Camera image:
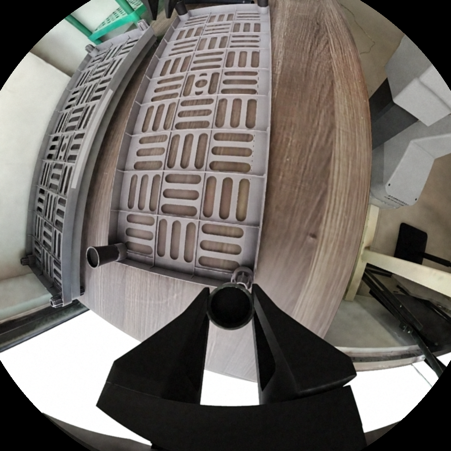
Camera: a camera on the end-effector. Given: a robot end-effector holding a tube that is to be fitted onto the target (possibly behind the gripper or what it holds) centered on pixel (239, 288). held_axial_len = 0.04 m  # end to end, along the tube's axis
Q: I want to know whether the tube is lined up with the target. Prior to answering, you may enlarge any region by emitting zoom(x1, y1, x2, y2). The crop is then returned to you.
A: zoom(160, 240, 280, 360)
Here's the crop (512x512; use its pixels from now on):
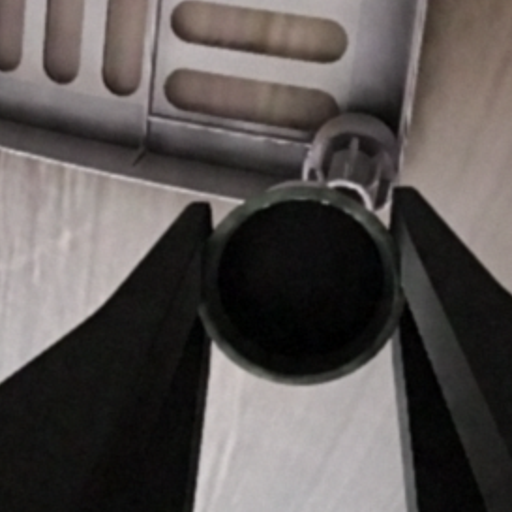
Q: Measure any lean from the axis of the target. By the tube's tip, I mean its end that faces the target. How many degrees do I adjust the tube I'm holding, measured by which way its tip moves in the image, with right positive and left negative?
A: 4°
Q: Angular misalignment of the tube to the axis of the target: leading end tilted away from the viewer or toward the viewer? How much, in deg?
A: 16 degrees away
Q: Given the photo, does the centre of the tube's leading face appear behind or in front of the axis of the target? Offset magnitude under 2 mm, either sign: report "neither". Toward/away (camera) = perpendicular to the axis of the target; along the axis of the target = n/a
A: In front
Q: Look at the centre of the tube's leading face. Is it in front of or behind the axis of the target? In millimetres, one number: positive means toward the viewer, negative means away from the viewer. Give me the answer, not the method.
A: 6
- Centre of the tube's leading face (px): (301,240)
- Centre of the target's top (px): (341,208)
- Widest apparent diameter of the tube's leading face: 125 px
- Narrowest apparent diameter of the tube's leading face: 120 px
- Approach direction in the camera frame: [0.17, -0.03, 0.99]
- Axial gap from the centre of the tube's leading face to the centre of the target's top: 35 mm
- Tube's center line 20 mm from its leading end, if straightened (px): (283,289)
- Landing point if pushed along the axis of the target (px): (323,178)
